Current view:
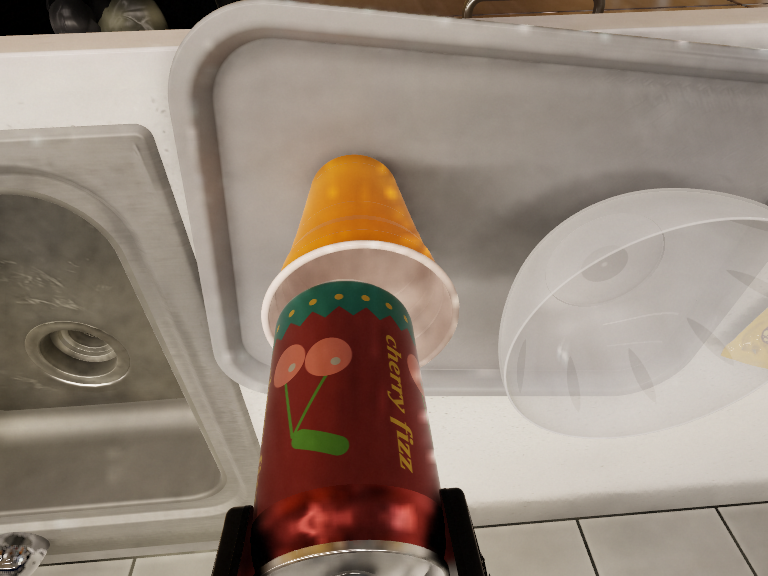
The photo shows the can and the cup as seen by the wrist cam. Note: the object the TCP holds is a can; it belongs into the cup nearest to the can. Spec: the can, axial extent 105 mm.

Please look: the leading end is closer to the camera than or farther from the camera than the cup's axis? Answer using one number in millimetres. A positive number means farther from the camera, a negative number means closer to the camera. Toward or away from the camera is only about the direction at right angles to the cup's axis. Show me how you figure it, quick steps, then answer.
Leading end at [344, 319], cup at [361, 323]
Gap along the axis ≈ 9.7 mm
Pushed straight in, it lands at [344, 303]
Its miss has a component of 20.1 px closer to the camera
Scale that way ≈ 1.58 px/mm
Offset = 20.1 / 1.58 = 12.7 mm
=> -12.7
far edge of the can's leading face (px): [346, 355]
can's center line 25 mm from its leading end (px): [345, 363]
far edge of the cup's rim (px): [363, 380]
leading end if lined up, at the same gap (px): [362, 338]
